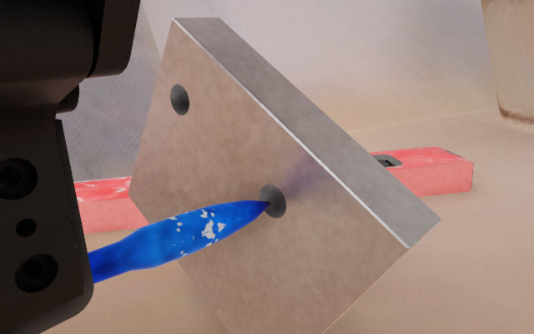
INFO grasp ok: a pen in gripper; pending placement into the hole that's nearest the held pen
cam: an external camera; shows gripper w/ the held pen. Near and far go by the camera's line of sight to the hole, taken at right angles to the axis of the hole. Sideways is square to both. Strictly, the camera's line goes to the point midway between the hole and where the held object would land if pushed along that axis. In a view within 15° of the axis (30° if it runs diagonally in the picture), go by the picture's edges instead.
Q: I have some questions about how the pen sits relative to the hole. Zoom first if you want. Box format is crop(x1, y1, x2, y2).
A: crop(180, 140, 320, 280)
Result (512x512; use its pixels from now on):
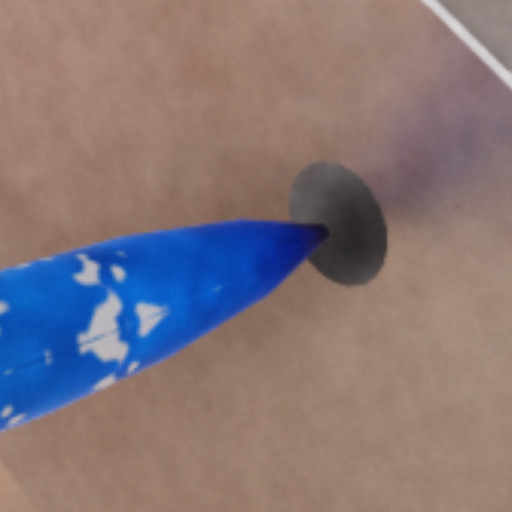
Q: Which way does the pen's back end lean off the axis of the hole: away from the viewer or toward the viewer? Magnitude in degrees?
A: toward, 2.6°
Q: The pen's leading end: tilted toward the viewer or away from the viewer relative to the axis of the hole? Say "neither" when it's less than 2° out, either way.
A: away
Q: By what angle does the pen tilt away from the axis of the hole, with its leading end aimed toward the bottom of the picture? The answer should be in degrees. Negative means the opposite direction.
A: +4.1
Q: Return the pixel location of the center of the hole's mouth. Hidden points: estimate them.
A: (337, 224)
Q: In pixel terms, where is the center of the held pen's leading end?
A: (323, 231)
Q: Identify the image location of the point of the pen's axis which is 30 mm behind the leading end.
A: (60, 327)
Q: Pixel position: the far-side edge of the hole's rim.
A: (297, 243)
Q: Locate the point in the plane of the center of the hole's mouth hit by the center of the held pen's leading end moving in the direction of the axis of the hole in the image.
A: (339, 224)
